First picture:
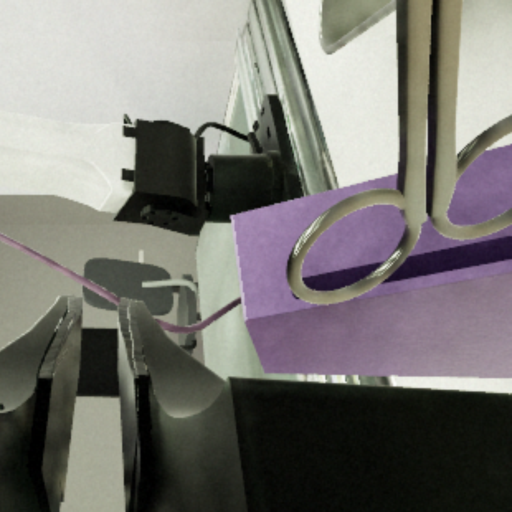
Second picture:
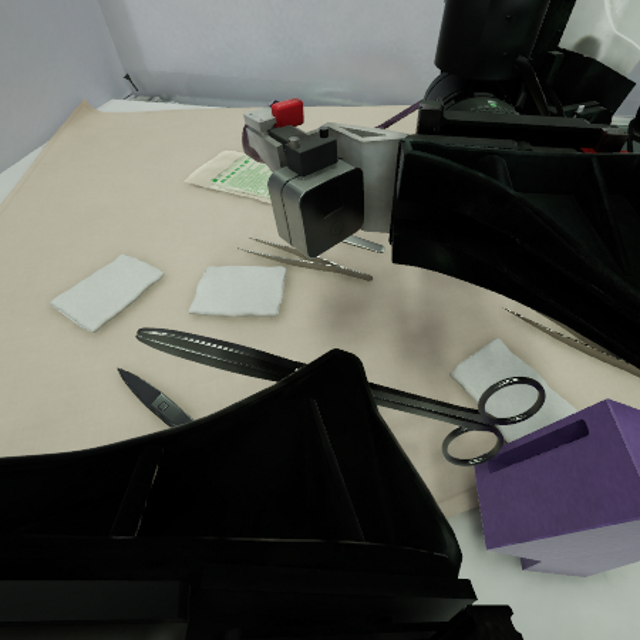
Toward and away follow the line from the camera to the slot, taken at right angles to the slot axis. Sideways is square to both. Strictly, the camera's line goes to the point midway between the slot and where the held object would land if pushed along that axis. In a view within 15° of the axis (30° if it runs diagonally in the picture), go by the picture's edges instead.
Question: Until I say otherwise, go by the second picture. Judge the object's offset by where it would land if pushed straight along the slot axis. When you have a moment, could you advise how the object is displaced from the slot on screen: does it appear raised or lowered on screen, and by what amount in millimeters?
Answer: Raised, 5.4 mm

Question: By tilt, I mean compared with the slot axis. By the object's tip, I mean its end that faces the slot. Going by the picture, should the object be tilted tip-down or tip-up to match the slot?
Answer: tip-down

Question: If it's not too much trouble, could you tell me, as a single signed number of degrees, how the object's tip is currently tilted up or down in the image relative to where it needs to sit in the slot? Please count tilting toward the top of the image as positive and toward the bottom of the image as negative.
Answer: +2°

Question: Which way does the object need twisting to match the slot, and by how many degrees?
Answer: Clockwise, 18°

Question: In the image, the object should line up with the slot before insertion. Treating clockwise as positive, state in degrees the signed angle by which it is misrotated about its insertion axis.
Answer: -18°

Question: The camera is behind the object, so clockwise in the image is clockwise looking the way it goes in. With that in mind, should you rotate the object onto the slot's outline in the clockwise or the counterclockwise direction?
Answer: Rotate it in the clockwise direction.

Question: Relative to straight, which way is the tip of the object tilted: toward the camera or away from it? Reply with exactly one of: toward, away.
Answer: away

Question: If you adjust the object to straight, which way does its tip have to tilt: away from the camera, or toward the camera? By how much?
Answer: Toward the camera, 3 degrees
